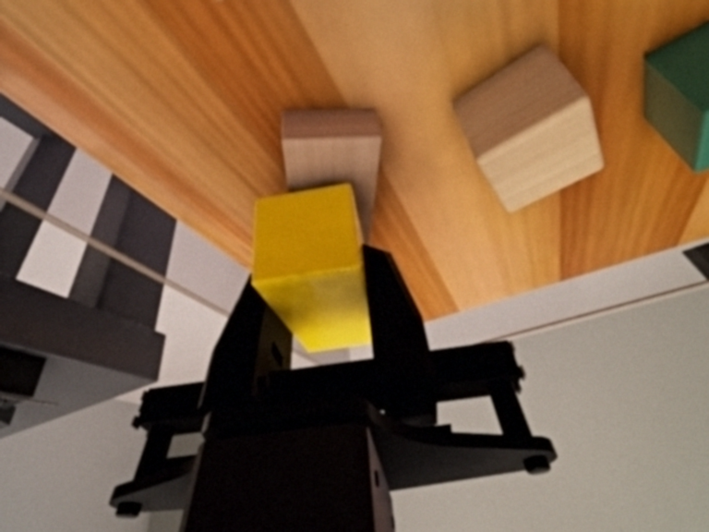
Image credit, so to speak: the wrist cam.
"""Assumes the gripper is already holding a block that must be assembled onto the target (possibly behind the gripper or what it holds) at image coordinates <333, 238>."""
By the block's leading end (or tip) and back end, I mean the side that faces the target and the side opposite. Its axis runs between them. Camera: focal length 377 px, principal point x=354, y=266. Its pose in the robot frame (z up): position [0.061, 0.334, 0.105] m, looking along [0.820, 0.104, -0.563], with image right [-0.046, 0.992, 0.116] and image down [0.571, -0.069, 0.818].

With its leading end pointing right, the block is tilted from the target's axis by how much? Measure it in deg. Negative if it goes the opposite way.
1
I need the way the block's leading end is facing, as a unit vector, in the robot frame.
[-0.07, 0.02, -1.00]
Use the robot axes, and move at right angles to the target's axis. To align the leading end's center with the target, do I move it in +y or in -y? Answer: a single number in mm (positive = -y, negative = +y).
-4
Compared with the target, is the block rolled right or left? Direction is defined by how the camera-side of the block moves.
Left
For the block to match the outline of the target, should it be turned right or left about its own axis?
Right
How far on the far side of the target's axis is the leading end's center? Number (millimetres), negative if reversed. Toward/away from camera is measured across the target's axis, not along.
-1
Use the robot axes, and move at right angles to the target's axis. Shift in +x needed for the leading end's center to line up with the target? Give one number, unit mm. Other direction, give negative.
0
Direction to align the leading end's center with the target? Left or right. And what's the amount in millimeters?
Right, 4 mm
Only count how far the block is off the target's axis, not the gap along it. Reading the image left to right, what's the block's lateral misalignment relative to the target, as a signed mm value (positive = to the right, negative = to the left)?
-4 mm
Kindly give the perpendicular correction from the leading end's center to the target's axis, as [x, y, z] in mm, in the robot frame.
[0.3, 3.8, 0.0]
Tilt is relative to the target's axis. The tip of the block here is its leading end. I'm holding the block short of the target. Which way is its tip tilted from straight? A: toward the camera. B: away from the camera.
A
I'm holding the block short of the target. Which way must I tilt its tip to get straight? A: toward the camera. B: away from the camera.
B
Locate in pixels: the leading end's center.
x=323, y=244
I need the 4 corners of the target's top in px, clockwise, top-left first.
x=280, y=139, x=384, y=136, x=363, y=295, x=302, y=300
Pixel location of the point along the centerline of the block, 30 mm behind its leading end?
x=328, y=319
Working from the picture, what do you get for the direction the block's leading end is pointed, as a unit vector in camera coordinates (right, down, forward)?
[-0.10, -0.86, 0.51]
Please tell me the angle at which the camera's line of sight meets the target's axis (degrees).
51°
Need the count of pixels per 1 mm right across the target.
2.6
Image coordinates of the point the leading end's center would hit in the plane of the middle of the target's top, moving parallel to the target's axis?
x=323, y=238
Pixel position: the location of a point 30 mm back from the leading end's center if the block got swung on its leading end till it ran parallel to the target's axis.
x=329, y=316
